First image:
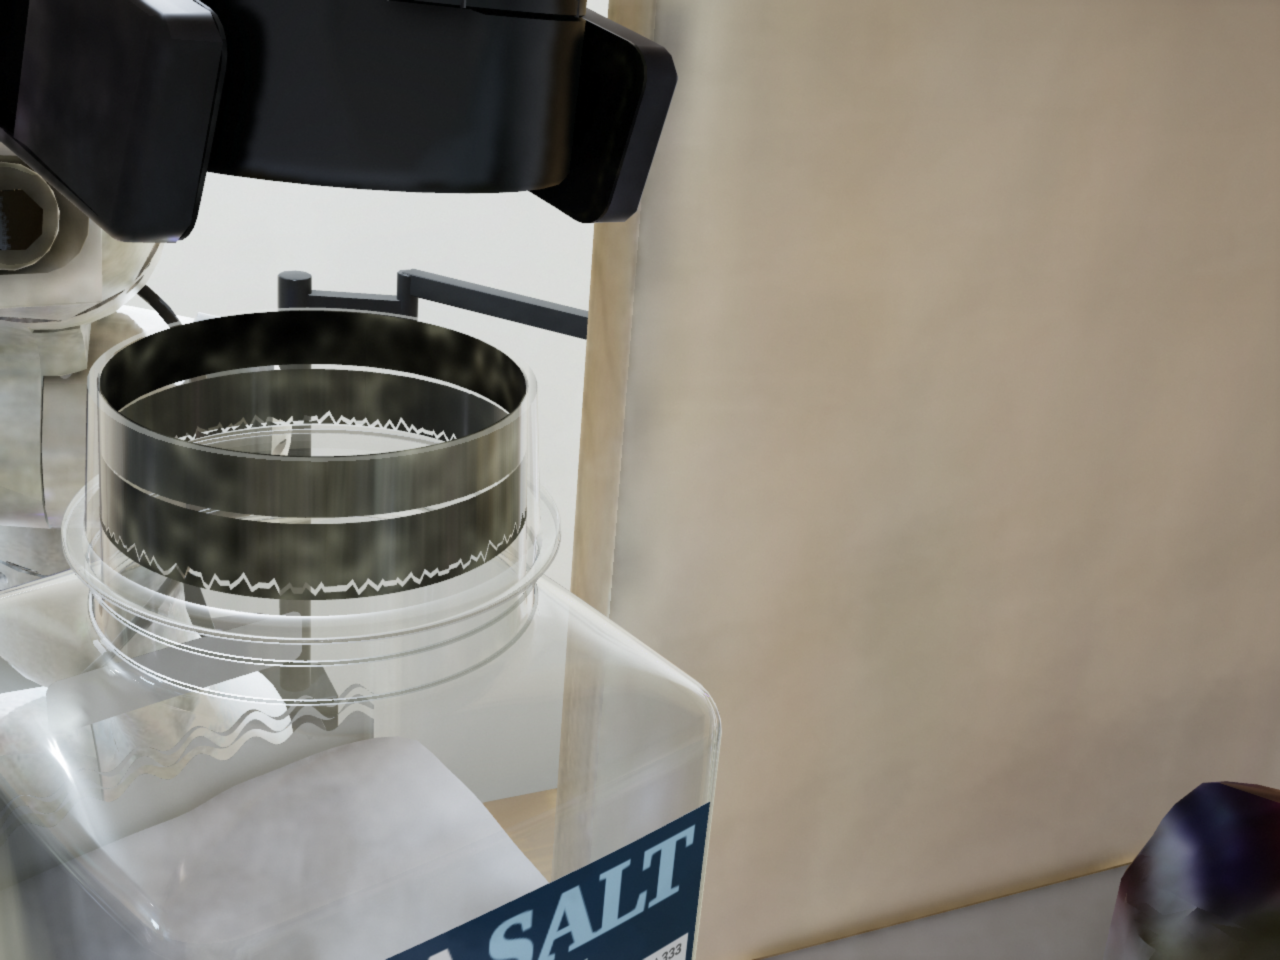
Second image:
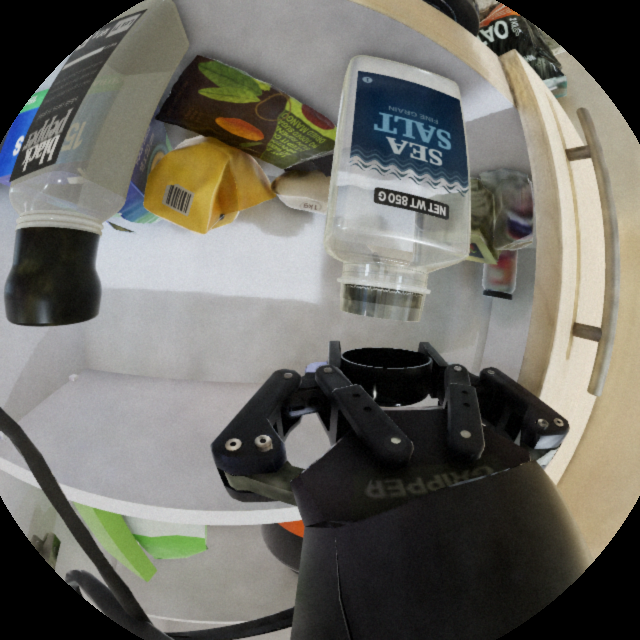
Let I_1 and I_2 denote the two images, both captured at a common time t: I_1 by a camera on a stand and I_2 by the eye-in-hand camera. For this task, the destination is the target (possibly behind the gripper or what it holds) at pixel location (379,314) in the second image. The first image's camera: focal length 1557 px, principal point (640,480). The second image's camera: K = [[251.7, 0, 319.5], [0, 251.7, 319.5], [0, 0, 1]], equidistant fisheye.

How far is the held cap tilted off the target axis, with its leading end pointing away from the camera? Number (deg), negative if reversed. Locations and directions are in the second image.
1

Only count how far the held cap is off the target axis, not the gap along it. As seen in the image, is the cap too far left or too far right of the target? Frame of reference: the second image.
Too far right

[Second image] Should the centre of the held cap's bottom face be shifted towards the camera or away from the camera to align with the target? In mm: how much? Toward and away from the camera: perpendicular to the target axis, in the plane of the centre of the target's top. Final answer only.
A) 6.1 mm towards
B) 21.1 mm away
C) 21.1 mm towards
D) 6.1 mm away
D

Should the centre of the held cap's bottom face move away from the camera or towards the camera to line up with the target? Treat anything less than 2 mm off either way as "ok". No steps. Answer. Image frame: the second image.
away

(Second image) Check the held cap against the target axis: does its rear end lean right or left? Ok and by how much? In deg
right, 6 degrees
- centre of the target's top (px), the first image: (318,374)
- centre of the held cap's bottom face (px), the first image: (322,150)
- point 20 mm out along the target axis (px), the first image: (317,196)
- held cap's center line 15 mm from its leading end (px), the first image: (330,9)
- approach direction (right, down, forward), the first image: [-0.08, 0.91, 0.40]
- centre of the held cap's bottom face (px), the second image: (386,356)
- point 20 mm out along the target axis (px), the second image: (375,347)
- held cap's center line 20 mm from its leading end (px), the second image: (383,388)
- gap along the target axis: 22.8 mm
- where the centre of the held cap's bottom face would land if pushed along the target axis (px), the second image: (392,317)
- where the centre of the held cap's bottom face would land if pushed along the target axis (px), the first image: (322,345)
